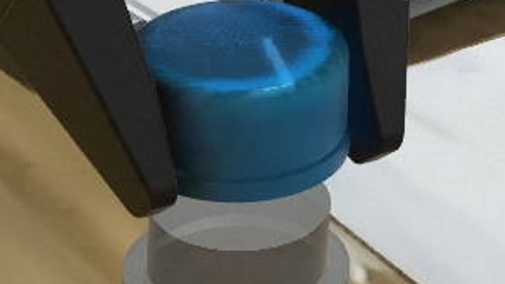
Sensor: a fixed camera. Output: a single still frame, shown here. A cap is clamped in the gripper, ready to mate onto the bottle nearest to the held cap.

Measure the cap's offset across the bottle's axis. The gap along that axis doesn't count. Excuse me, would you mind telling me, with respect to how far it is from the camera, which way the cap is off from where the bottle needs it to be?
Too far from the camera
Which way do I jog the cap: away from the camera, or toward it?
toward
